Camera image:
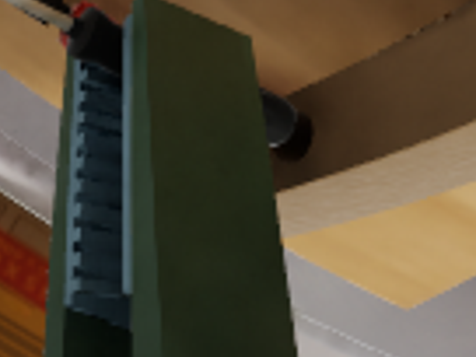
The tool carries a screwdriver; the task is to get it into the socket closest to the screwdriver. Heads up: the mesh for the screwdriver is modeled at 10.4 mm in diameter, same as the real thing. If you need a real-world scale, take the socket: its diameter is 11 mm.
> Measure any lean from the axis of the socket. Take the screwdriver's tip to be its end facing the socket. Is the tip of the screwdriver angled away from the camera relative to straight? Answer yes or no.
no
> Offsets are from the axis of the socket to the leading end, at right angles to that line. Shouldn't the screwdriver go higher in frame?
No
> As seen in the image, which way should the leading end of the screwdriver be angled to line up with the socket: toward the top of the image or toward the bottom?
top
